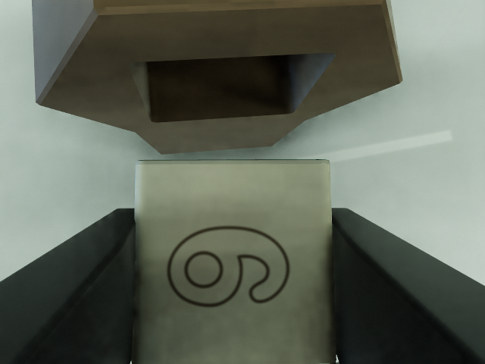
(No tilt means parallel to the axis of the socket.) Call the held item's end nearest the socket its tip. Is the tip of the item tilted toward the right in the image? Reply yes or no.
yes
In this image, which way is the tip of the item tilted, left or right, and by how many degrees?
Right, 5 degrees
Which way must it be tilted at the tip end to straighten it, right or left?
left
